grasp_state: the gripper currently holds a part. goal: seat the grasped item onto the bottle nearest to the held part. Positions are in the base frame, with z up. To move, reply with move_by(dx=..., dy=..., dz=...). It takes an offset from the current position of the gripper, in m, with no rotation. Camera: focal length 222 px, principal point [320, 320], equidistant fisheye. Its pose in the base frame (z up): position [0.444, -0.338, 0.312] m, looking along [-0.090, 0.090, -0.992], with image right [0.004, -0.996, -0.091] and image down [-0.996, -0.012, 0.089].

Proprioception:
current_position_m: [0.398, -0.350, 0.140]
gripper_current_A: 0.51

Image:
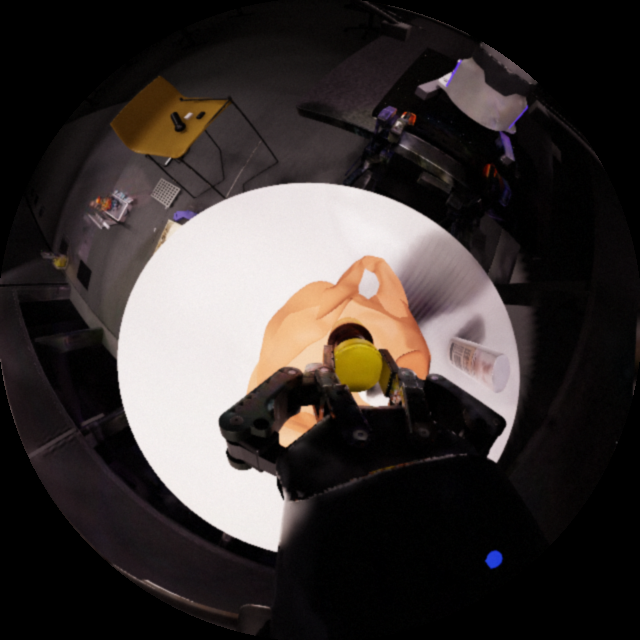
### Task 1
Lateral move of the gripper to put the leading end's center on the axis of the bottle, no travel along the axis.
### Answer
move_by(dx=0.000, dy=0.001, dz=0.000)
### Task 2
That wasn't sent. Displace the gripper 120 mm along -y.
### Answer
move_by(dx=0.000, dy=-0.120, dz=0.000)
